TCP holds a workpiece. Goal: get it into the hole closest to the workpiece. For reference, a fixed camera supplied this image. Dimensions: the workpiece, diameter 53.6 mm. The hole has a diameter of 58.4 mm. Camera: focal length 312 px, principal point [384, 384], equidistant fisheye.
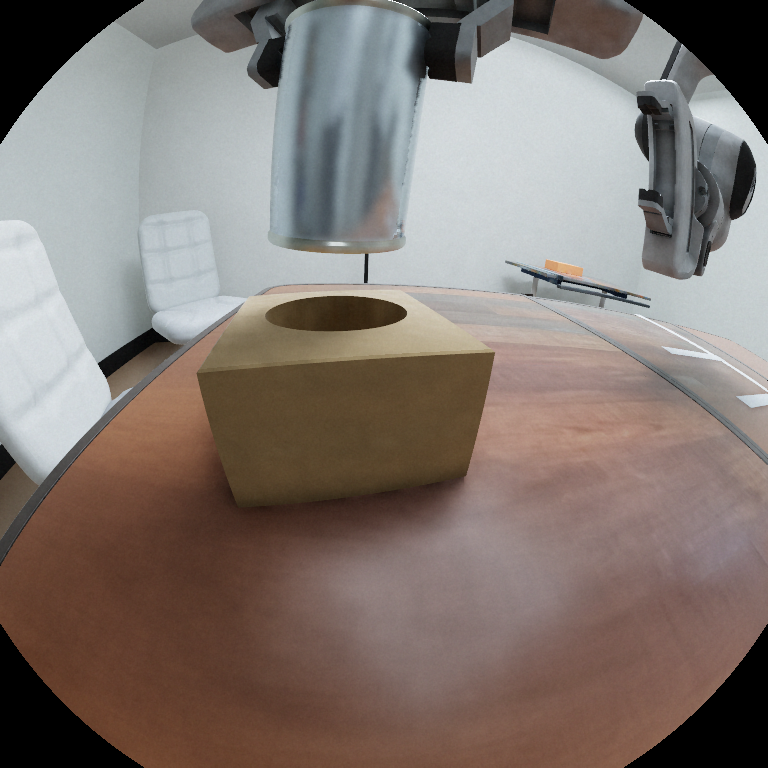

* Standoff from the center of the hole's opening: 0.030 m
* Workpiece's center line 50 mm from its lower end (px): [348, 113]
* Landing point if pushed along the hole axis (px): [336, 309]
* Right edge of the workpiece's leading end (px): [403, 242]
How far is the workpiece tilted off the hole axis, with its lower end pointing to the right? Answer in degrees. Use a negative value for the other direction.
-3
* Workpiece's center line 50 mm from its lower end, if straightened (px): [341, 119]
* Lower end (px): [336, 237]
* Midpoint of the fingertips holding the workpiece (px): [349, 71]
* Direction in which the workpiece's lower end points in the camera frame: [-0.11, 0.79, 0.61]
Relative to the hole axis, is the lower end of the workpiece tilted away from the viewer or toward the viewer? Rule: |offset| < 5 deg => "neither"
Away
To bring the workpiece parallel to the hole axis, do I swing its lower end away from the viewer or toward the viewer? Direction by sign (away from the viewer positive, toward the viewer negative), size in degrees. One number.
-11
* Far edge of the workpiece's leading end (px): [337, 226]
